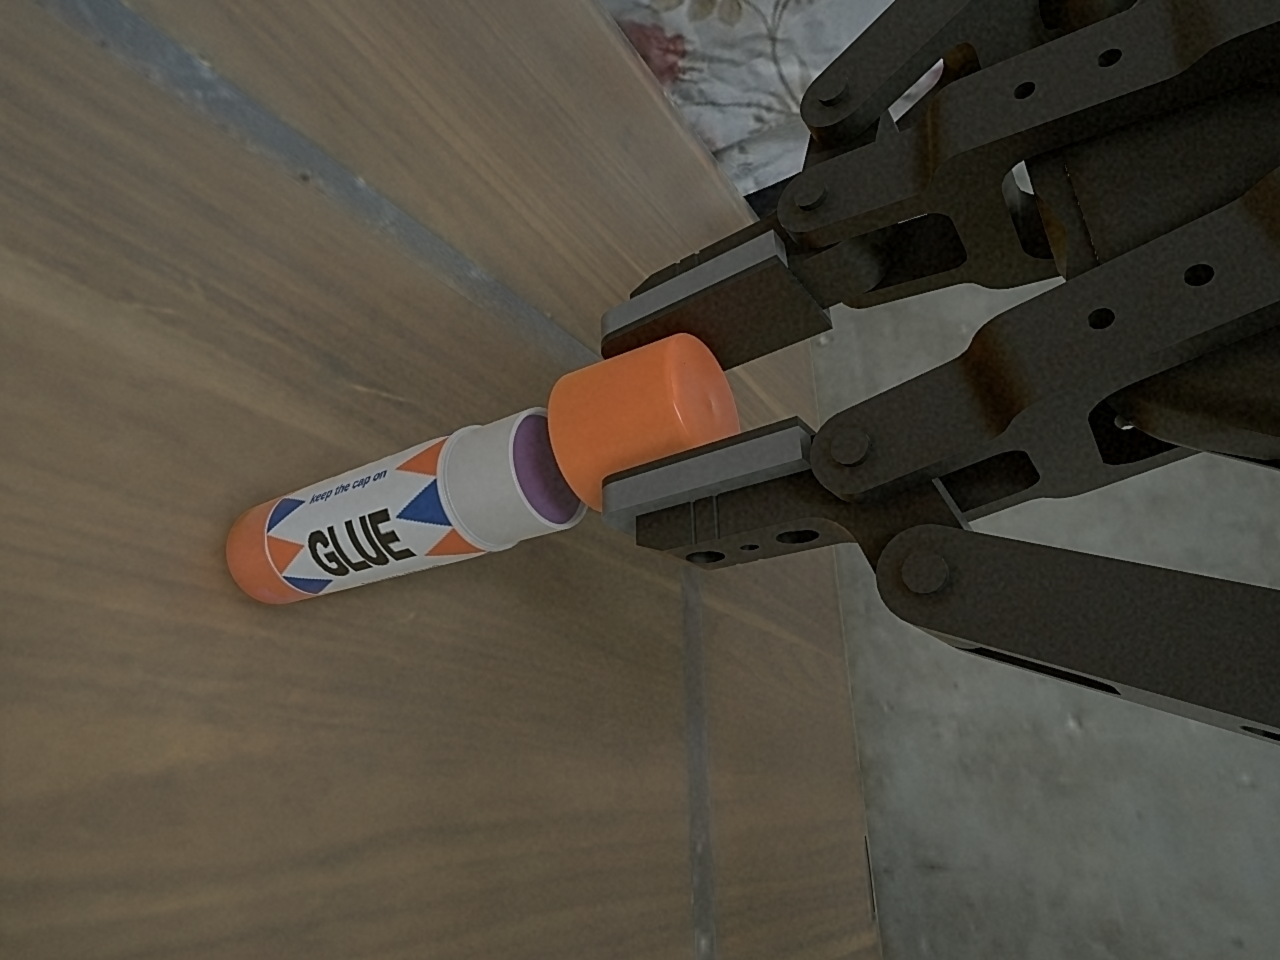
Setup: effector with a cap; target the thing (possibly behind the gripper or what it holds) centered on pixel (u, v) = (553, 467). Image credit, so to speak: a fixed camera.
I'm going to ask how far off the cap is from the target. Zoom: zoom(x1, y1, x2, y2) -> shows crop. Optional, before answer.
zoom(460, 330, 760, 630)
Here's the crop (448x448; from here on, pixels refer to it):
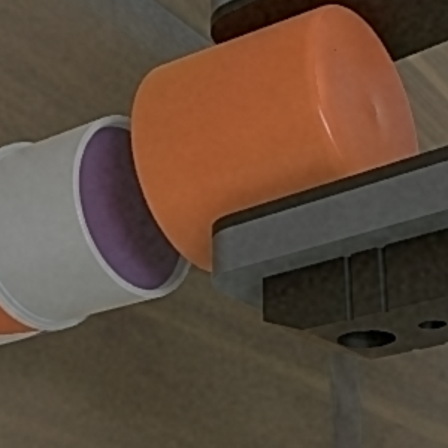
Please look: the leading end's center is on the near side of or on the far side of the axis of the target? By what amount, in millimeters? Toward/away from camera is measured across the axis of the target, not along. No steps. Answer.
1.2 mm to the near side
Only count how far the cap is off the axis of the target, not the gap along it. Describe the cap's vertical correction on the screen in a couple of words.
Move it down
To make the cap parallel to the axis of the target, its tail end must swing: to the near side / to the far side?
Near side
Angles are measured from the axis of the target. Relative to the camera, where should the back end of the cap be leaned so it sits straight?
Toward the camera
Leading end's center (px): (198, 168)
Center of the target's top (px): (139, 205)
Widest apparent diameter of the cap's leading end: 217 px
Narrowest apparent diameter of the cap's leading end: 113 px
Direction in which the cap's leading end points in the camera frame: [-0.84, 0.24, 0.48]
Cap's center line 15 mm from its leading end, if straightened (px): (298, 135)
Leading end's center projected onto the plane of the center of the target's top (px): (129, 190)
